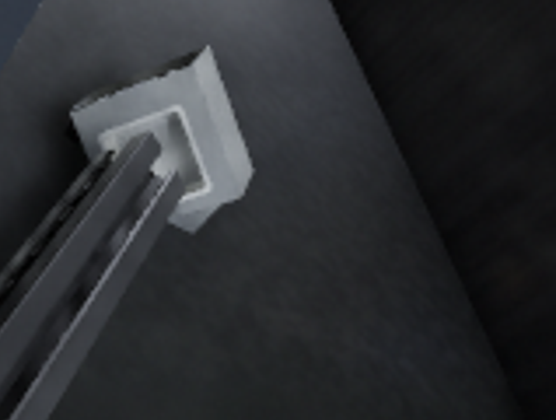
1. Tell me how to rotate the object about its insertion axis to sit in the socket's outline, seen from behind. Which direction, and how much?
Clockwise, 9 degrees

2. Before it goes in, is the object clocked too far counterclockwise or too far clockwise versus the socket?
counterclockwise

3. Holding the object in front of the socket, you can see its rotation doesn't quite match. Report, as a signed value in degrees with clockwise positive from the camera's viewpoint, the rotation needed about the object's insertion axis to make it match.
+9 degrees

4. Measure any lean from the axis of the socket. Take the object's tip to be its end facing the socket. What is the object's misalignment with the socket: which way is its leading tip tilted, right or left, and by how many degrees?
Right, 4 degrees

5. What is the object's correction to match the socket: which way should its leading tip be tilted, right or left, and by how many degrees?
Left, 4 degrees

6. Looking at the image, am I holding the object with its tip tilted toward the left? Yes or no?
No

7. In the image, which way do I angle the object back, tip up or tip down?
Tip down
